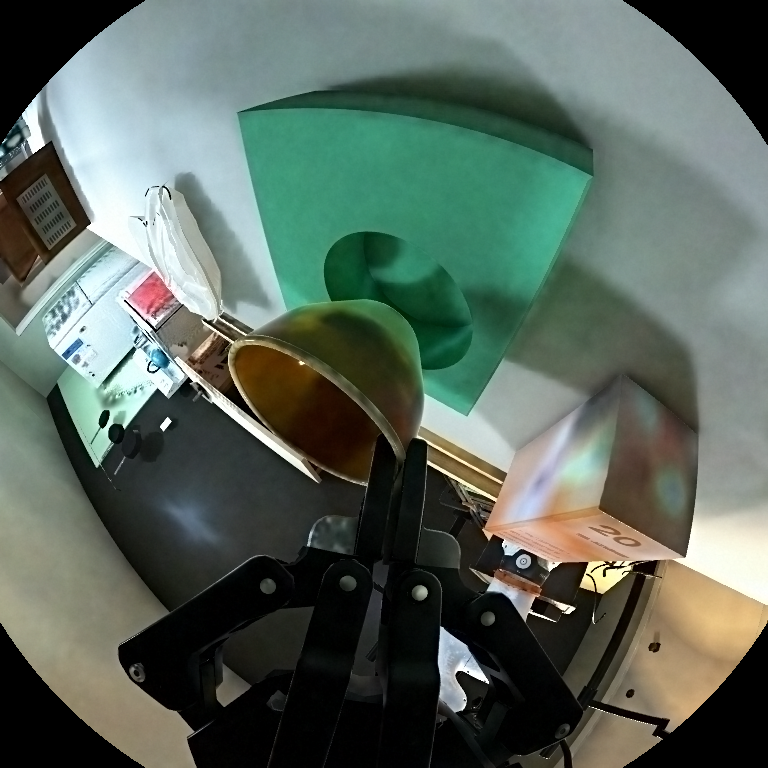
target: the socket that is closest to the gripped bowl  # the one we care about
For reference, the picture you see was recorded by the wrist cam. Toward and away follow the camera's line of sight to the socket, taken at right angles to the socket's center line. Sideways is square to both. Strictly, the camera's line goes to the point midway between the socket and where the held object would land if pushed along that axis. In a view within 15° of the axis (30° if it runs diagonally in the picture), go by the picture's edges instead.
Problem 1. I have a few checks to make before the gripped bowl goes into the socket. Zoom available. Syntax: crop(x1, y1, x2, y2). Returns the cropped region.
crop(220, 170, 590, 540)
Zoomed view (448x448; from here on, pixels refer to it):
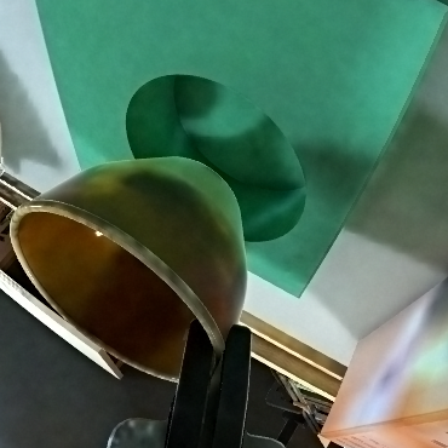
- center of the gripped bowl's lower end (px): (193, 200)
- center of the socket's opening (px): (207, 168)
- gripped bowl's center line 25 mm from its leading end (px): (154, 247)
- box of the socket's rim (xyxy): [125, 75, 305, 241]
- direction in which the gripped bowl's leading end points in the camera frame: [0.48, -0.67, 0.57]
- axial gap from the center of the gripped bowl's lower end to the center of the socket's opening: 3.2 mm
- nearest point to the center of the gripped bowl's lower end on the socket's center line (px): (202, 174)
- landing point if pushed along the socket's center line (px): (198, 194)
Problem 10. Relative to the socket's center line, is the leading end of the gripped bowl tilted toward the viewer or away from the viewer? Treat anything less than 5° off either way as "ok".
away
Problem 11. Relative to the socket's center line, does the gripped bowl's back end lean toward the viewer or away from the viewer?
toward
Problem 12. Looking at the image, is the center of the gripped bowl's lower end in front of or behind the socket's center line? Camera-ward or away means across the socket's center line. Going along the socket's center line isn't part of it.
behind
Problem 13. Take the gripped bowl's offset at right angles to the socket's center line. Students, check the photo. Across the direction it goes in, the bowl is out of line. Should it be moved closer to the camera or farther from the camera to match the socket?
Closer
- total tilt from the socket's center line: 9°
